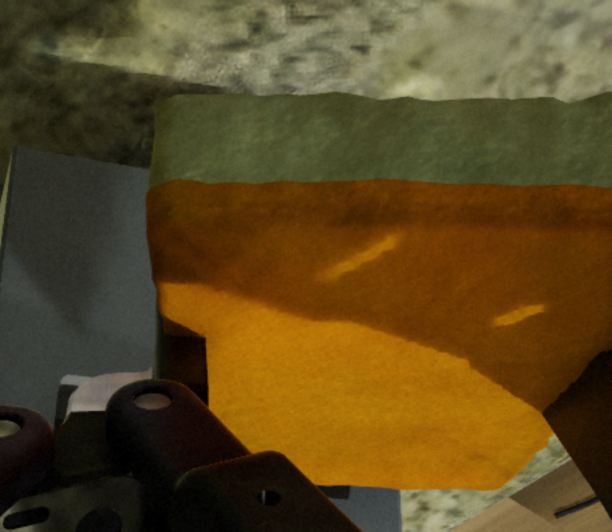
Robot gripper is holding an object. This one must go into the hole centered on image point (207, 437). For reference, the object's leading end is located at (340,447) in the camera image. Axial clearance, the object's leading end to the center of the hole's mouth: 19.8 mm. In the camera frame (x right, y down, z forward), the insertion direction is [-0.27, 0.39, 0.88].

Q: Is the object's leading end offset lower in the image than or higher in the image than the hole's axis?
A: Lower
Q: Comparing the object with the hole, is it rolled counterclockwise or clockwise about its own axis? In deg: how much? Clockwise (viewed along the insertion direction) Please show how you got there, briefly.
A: Across its leading end, its midline runs from (191,442) to (491,452)
Matched to the hole, that would run from (191,444) to (490,449)
So it's rolled about 1° clockwise
Answer: 1 deg clockwise
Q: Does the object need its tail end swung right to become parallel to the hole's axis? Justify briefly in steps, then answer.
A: Leading end at (340,447)
50 mm back along its center line: (368,361)
If it were straight, that would be at (453,382)
The difference has a component of 77.1 px left
At about 5.11 px/mm, that's 77.1 / 5.11 = 15.1 mm
Its tail end leans asin(15.1 / 50) = 18° that way, so its leading end points right
Answer: Yes
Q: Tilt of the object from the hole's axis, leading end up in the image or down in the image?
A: Down
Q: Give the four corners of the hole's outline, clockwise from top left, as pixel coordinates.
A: (59,373), (347,407), (350,500), (49,471)
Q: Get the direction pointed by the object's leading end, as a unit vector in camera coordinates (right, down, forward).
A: [0.04, 0.47, 0.88]
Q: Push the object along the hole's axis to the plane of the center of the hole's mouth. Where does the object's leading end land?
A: (306,466)
